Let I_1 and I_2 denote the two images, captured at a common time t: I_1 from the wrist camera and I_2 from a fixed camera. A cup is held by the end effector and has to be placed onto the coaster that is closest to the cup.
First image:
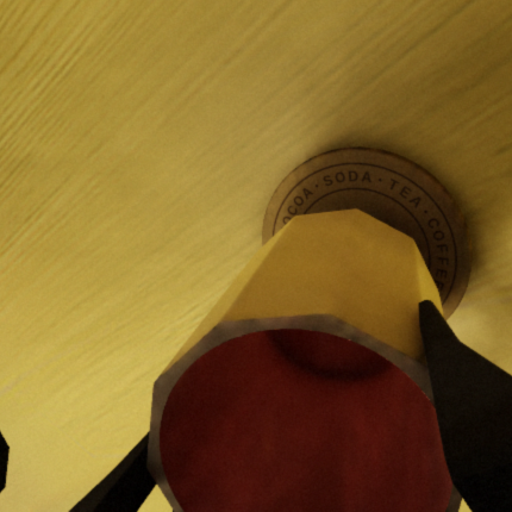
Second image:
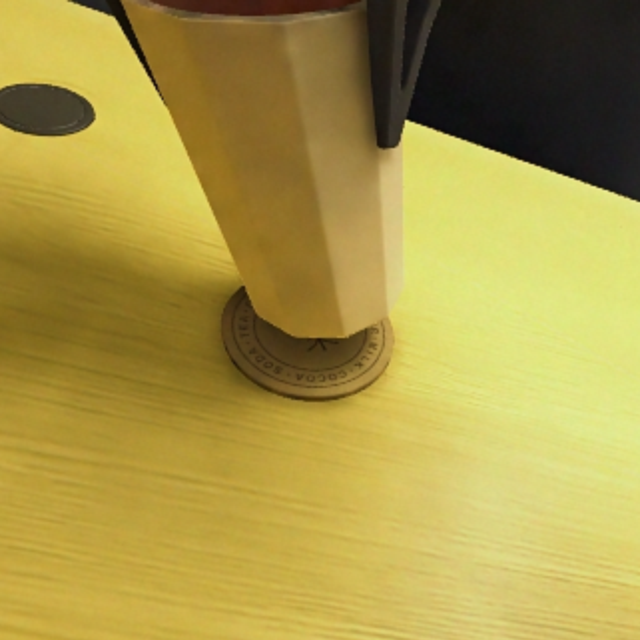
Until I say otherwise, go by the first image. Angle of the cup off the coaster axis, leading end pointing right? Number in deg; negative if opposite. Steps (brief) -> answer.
Leading end at [340, 299]
50 mm back along its center line: [325, 357]
If it were straight, that would be at [299, 365]
The difference has a component of 26.3 px right
At about 2.82 px/mm, that's 26.3 / 2.82 = 9.3 mm
Its tail end leans asin(9.3 / 50) = 11° that way, so its leading end points left
=> -11
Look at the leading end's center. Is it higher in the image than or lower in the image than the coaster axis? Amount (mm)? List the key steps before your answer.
Leading end at [340, 299], coaster at [359, 255]
Gap along the axis ≈ 23.6 mm
Pushed straight on, it lands at [354, 275]
Its miss has a component of 21.3 px down in the image
Scale that way ≈ 1.98 px/mm
Offset = 21.3 / 1.98 = 10.8 mm
=> Lower, 10.8 mm
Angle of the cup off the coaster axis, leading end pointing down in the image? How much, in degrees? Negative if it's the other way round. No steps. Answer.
5
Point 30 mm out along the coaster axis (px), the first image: [340, 283]
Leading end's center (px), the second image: [328, 288]
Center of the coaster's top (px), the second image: [311, 327]
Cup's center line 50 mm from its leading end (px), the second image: [306, 181]
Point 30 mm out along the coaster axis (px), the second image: [309, 283]
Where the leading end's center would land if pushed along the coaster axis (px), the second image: [329, 322]
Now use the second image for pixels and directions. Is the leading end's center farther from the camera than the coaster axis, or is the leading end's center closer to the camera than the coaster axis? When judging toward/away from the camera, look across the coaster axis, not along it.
Farther
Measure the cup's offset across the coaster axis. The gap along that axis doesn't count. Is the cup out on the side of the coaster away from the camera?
Yes
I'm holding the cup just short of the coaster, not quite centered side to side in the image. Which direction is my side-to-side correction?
Leftward.
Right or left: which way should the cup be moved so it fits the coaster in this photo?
left
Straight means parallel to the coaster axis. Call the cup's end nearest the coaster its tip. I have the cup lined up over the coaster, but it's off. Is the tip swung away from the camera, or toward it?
Toward the camera.
